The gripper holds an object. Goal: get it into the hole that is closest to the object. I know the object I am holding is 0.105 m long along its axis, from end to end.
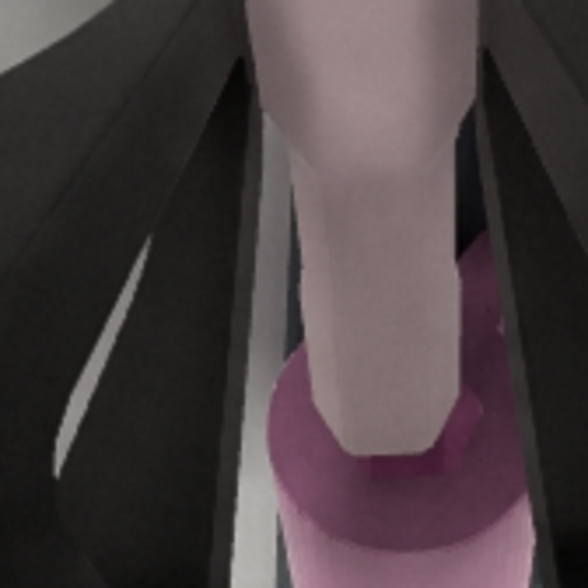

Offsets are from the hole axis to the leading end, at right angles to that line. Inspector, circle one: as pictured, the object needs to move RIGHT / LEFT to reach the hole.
Right
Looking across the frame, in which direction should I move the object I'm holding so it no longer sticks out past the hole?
To the right.
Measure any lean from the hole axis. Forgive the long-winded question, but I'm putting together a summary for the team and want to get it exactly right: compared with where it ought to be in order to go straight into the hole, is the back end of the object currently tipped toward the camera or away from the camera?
Away
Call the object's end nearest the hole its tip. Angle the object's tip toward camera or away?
away
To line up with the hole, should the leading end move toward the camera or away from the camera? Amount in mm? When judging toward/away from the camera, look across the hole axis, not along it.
away, 3 mm
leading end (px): [386, 399]
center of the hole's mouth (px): [406, 410]
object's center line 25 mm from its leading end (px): [379, 267]
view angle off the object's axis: 35°
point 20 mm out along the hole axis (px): [403, 319]
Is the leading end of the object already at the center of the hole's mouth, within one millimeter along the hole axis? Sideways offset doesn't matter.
no
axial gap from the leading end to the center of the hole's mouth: 8 mm
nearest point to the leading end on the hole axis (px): [404, 376]
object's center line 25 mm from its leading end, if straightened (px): [380, 273]
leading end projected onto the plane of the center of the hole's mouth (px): [388, 432]
